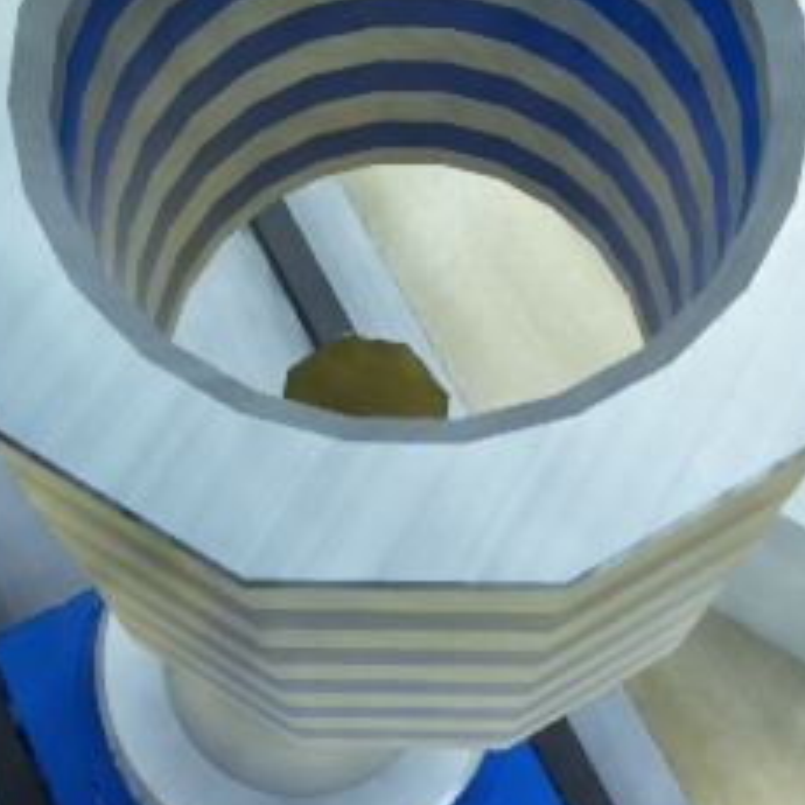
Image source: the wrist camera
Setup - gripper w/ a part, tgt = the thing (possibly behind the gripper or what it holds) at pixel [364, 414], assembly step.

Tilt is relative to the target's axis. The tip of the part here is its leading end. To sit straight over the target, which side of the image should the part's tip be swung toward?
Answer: Left
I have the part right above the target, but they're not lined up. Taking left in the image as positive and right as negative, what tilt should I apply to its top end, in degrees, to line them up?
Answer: -5.6°
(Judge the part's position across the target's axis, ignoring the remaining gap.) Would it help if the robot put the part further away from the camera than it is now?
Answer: No
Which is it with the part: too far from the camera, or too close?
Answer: Too far from the camera, 1.0 mm.
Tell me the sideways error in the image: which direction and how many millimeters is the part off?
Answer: Right, 2.3 mm
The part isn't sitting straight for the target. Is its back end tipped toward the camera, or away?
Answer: Toward
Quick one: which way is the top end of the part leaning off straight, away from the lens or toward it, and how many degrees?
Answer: Toward the lens, 2.9°
